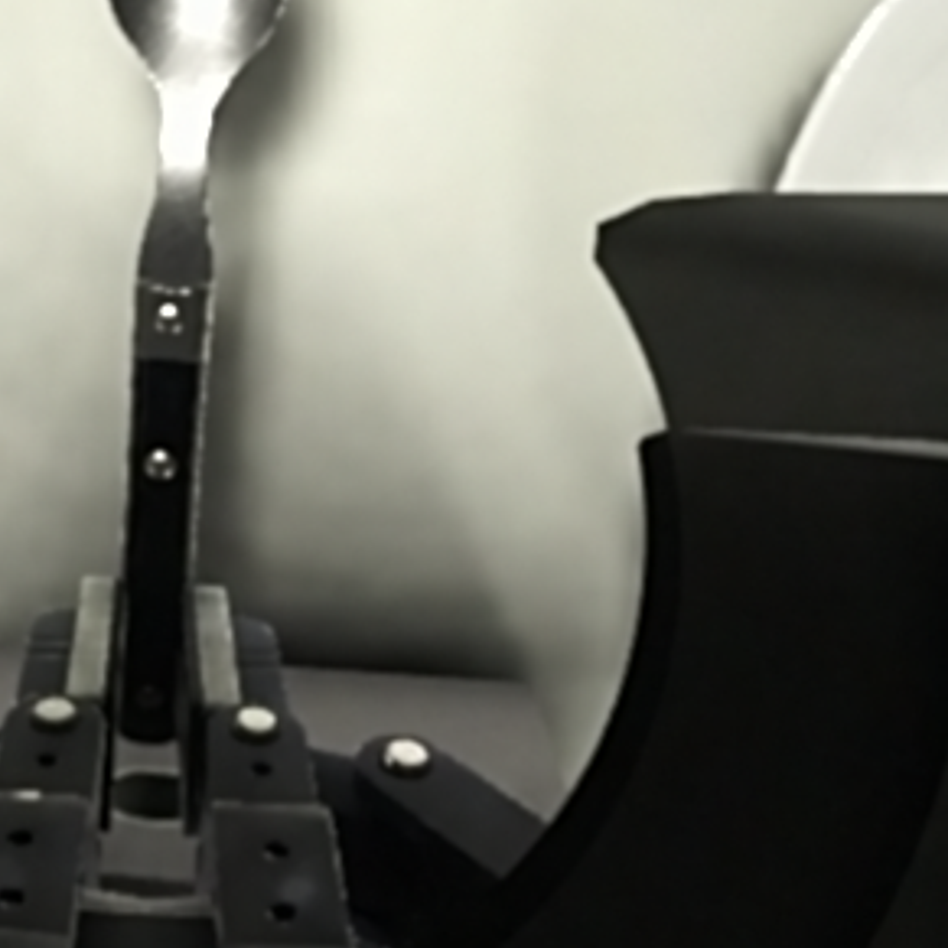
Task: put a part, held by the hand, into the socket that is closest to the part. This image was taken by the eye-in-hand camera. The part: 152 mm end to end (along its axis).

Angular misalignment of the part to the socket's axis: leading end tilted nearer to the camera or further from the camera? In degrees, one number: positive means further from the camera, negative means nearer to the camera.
0

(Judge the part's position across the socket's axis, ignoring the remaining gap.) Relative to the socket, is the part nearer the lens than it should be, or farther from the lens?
Farther

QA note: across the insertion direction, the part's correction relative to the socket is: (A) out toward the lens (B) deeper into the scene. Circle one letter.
A

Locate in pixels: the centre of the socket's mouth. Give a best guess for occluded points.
(155,796)

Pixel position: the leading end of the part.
(147,743)

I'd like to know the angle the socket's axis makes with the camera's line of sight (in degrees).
52

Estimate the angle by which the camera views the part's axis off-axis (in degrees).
54

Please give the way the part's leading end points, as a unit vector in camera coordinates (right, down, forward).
[-0.07, 0.91, 0.40]

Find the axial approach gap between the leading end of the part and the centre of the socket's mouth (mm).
9.5

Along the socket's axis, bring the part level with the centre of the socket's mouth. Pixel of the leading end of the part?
(145,787)

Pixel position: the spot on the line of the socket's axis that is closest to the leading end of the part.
(158,751)
